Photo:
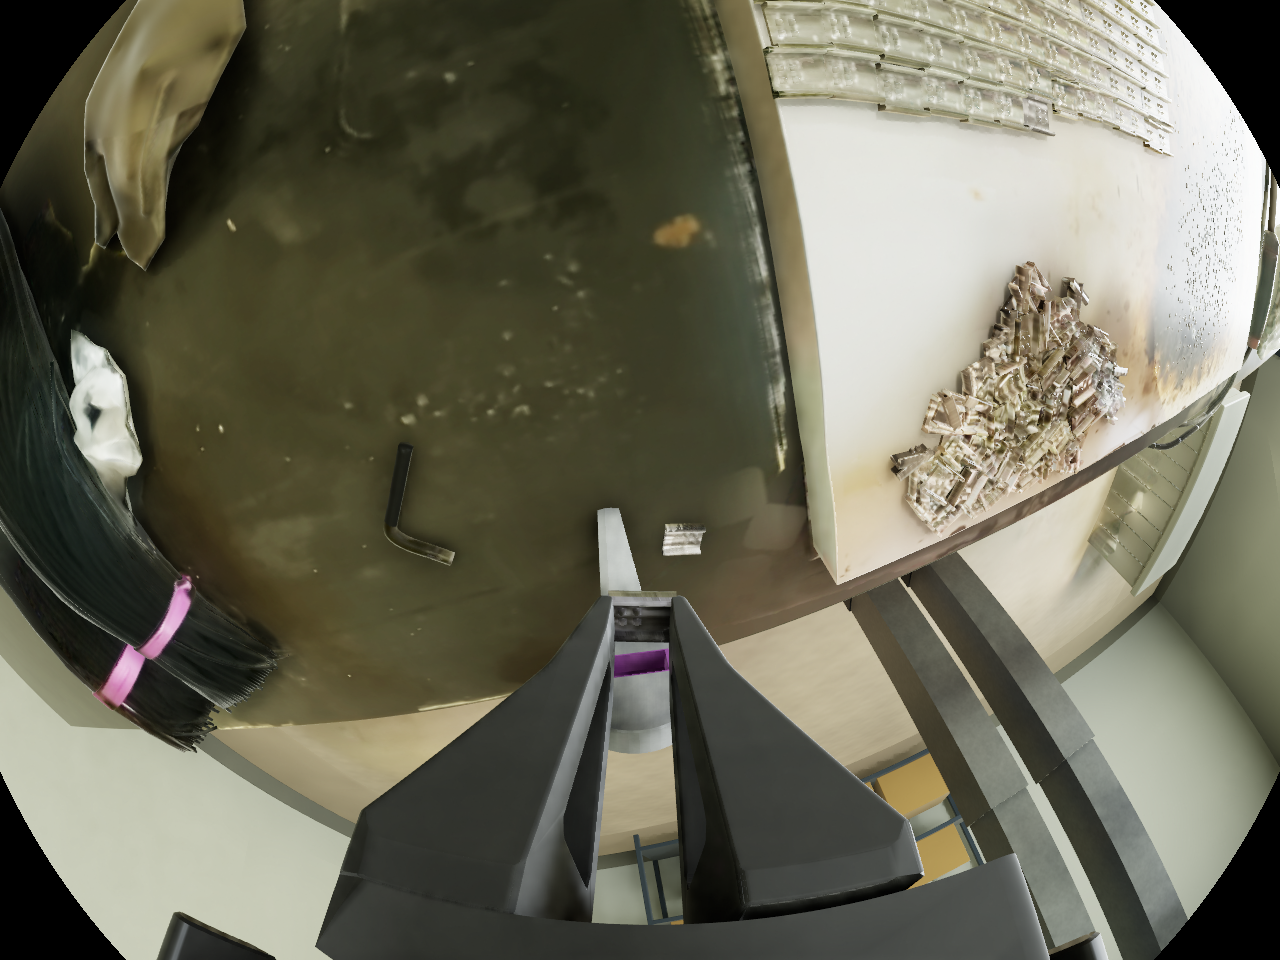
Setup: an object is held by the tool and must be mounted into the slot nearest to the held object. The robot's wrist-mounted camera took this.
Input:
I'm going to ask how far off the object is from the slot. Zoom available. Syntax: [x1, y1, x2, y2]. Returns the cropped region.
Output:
[550, 550, 730, 730]
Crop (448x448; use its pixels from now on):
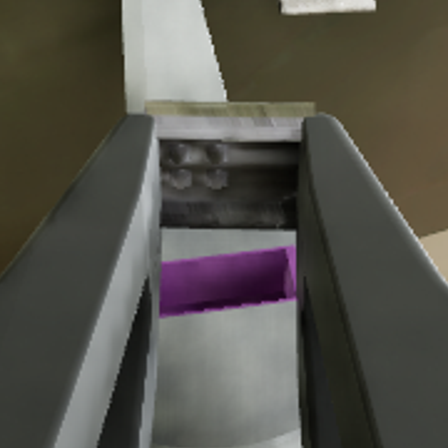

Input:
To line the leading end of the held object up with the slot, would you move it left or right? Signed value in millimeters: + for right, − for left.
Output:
-3

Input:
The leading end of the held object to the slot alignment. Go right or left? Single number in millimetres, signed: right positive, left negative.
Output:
-3

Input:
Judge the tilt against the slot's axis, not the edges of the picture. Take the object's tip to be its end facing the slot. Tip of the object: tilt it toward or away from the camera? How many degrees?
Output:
Away, 6°

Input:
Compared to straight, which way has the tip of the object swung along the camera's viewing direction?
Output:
Toward the camera

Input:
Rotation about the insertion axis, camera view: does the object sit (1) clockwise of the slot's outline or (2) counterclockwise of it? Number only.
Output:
1

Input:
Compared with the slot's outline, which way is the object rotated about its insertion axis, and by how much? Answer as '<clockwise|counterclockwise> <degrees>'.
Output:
clockwise 10
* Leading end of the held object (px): [229, 219]
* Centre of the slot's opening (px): [206, 283]
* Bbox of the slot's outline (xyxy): [118, 248, 296, 319]
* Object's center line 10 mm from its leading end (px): [229, 142]
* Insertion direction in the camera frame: [0.02, 0.84, 0.55]
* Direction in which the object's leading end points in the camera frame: [0.01, 0.89, 0.45]
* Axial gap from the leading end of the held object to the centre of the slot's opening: 12 mm
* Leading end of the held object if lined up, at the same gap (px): [202, 213]
